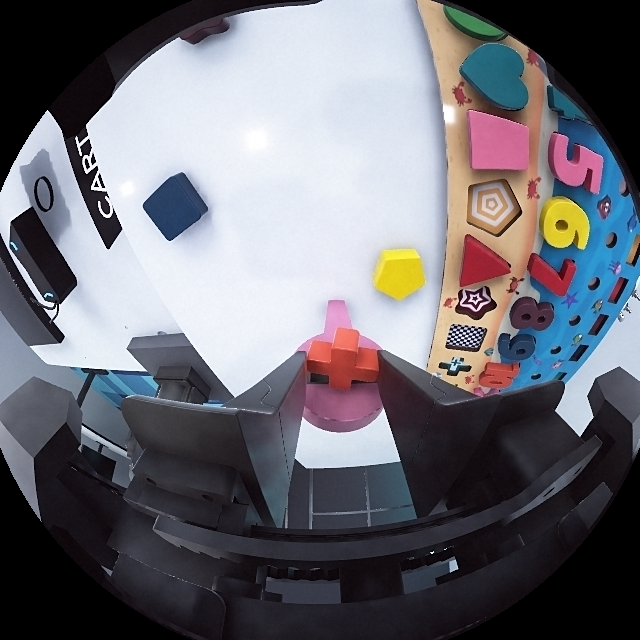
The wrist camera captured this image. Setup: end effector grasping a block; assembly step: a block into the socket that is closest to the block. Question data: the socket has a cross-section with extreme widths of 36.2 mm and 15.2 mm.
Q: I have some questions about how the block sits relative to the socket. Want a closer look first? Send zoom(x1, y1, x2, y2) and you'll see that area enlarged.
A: zoom(270, 300, 390, 420)
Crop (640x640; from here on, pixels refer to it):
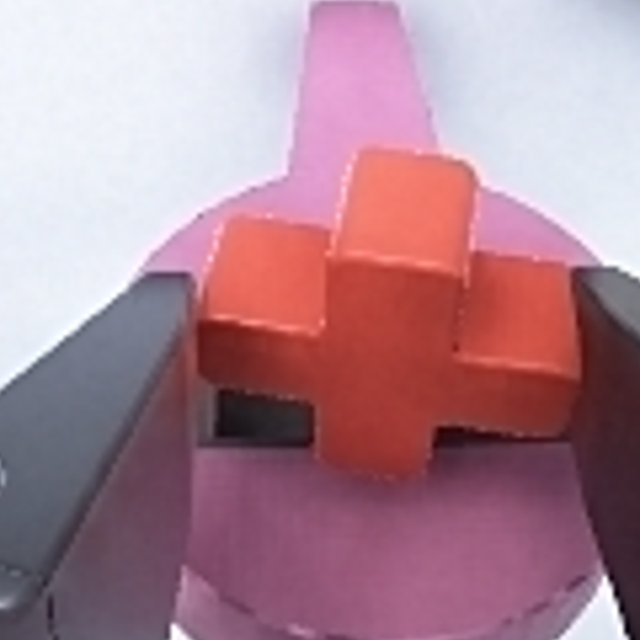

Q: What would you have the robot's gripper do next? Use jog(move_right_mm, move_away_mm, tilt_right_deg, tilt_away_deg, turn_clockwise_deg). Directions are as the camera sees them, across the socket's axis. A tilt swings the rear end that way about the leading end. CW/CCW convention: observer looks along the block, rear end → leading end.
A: jog(0.1, 8.8, 0, 0, -12)

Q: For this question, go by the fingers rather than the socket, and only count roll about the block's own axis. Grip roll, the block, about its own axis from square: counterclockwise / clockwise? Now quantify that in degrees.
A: clockwise, 12 degrees
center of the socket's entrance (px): (384,374)
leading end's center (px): (376,424)
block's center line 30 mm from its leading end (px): (405,228)
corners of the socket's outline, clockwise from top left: (212,317), (543,313), (563,431), (209,438)
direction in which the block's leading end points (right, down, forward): [-0.01, 0.71, 0.70]
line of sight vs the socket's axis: 34 degrees
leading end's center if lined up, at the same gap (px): (387,351)
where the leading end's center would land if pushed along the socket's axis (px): (373,446)
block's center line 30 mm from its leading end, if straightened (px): (403,227)
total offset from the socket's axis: 8.8 mm
